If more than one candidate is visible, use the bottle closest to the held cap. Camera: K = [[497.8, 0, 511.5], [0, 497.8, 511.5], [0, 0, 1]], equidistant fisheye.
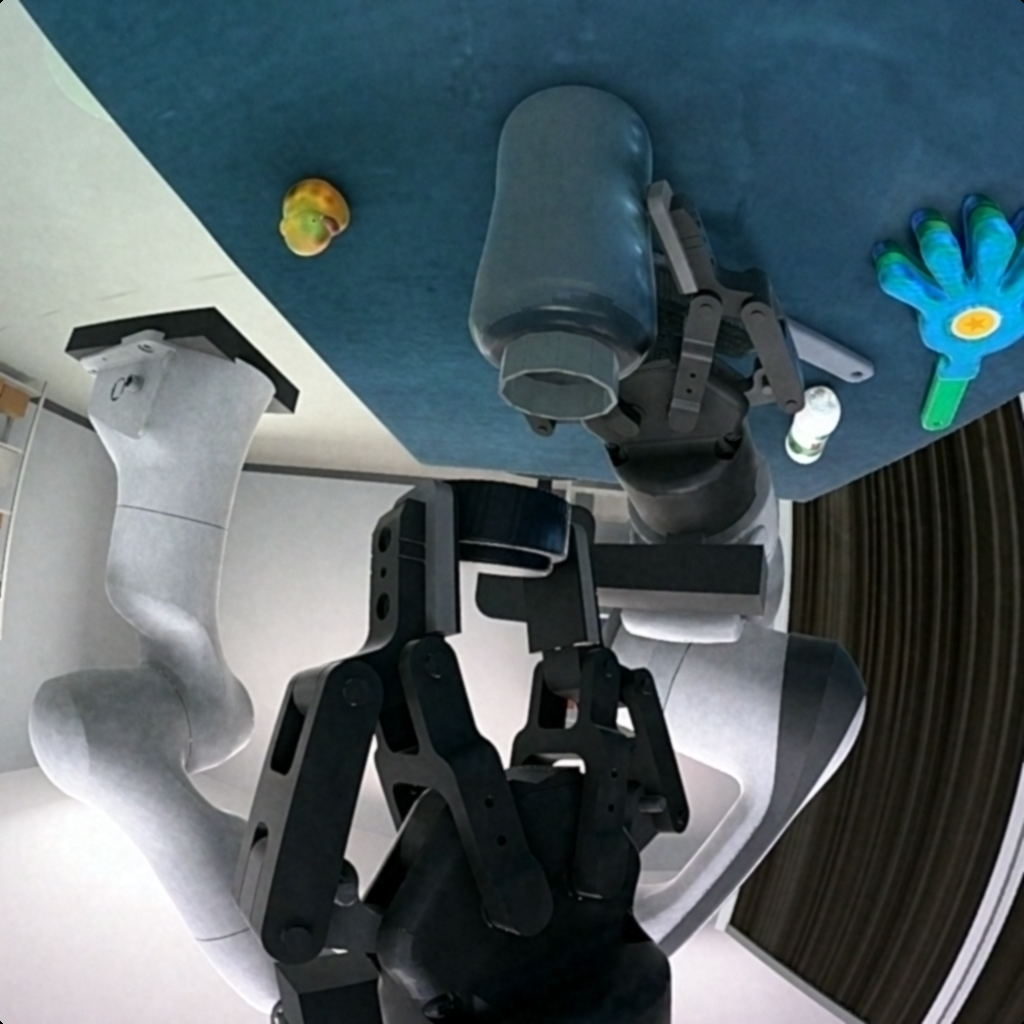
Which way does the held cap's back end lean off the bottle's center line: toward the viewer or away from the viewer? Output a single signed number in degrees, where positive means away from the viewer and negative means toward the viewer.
-1
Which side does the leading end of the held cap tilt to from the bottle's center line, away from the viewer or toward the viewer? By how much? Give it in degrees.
away, 1 degree
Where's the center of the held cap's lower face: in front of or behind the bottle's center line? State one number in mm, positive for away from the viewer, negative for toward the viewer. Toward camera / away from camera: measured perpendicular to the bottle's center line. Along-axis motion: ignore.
+2
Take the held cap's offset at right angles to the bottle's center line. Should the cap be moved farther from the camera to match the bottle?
No
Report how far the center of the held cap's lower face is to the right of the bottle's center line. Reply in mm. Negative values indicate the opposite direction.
-14
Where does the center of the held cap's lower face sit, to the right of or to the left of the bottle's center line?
left
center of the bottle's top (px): (556, 396)
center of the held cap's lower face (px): (497, 498)
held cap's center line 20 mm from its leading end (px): (488, 568)
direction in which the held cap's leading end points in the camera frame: [0.12, -0.97, 0.20]
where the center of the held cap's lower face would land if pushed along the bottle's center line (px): (511, 394)
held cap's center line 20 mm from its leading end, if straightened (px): (488, 568)
